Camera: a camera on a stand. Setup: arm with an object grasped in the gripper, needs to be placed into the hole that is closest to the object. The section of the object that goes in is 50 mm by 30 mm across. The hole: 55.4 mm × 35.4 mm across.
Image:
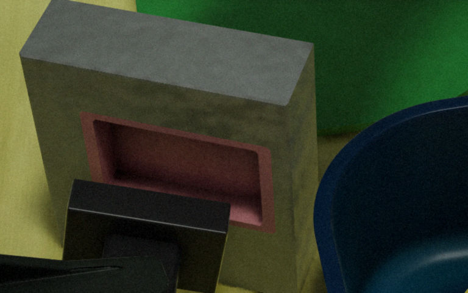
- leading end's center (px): (147, 221)
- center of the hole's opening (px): (178, 173)
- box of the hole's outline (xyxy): [92, 118, 263, 226]
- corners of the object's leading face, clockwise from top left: (73, 176), (231, 201), (218, 263), (67, 240)
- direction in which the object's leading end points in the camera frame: [0.08, -0.69, 0.72]
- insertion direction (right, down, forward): [0.31, -0.70, 0.65]
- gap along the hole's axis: 17 mm
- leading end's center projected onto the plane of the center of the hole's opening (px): (165, 183)
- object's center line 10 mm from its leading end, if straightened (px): (136, 244)
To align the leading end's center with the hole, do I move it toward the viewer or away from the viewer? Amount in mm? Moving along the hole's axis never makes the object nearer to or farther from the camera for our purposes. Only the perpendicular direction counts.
8 mm toward
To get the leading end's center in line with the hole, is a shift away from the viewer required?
no
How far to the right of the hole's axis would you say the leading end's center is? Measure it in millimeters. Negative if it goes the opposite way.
-2
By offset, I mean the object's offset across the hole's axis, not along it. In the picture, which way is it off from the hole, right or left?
left
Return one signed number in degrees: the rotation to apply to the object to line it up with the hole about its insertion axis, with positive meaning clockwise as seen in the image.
-11.2
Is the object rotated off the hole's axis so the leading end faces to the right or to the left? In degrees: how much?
11.9° left
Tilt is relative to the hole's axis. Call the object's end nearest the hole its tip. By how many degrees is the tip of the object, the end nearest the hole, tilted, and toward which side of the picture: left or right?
11.9° to the left
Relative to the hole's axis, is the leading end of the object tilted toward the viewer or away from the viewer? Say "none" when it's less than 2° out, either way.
away
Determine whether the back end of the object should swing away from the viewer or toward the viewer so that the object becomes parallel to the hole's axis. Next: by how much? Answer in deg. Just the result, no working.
7.5° away
